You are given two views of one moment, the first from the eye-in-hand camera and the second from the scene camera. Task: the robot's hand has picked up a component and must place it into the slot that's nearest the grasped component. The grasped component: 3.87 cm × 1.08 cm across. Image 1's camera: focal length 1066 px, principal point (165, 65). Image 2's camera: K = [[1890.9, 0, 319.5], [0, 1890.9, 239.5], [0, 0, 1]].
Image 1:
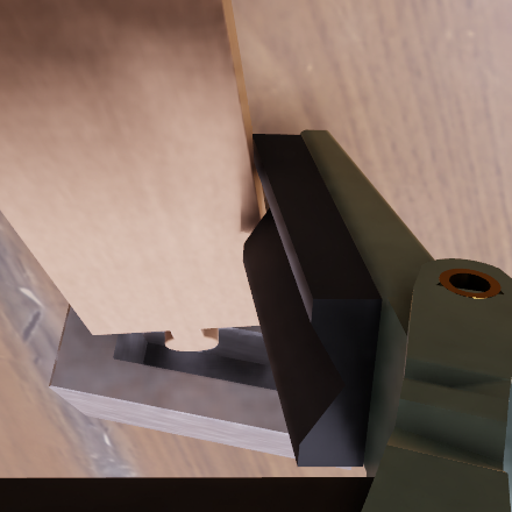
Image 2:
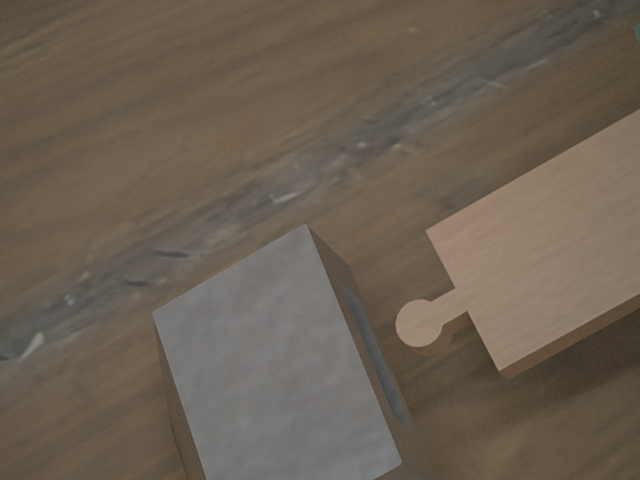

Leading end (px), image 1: (194, 327)
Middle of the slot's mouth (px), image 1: (203, 348)
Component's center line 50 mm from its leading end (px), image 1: (161, 250)
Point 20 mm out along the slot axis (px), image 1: (194, 329)
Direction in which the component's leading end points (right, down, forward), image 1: [0.14, 0.49, 0.86]
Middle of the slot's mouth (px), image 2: (375, 355)
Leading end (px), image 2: (403, 339)
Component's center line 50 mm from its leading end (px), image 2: (590, 235)
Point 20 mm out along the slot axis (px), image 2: (449, 314)
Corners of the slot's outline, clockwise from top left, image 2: (338, 279), (359, 299), (414, 434), (393, 416)
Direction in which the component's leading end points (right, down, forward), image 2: [-0.86, 0.49, 0.14]
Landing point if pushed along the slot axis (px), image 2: (378, 353)
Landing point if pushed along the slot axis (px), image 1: (197, 334)

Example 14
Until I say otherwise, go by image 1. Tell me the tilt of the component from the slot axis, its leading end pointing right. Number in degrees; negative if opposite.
0.9

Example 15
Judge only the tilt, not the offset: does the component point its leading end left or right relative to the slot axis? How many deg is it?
Right, 0.9 deg

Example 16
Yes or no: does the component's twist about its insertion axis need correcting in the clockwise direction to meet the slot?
Yes

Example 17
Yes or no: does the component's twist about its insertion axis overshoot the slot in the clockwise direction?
No

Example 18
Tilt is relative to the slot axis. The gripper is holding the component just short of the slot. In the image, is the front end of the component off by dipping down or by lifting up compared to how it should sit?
down

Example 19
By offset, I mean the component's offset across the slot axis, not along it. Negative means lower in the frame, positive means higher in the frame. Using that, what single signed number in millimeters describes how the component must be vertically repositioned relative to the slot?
-3.3 mm

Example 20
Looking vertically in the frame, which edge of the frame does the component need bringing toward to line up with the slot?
The bottom edge

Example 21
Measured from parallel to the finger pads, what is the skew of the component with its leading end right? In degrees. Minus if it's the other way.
12.2
